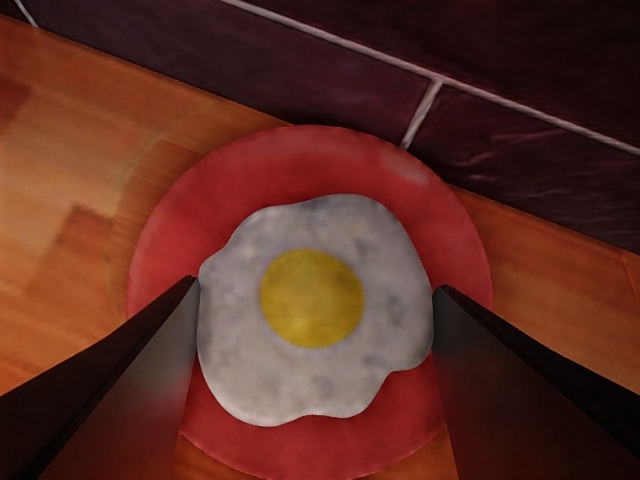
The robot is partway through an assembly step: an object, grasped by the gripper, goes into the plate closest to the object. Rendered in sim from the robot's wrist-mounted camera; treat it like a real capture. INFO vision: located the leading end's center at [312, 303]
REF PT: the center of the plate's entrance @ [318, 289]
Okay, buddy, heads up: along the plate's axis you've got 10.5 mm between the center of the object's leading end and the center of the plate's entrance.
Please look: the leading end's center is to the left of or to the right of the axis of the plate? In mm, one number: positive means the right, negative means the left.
-2
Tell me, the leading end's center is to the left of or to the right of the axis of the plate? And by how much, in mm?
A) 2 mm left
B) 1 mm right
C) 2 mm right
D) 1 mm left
A
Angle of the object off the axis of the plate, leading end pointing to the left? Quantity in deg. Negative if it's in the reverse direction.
1
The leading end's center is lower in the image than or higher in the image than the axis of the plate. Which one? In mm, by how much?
Lower, 5 mm
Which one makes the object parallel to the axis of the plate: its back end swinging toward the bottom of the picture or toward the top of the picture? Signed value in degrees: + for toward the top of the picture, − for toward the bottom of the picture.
-4
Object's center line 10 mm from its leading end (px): [315, 293]
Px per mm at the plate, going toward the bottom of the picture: 3.8
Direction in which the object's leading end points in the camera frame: [-0.08, 0.33, 0.94]
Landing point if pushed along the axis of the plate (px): [310, 308]
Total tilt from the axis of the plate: 4 degrees
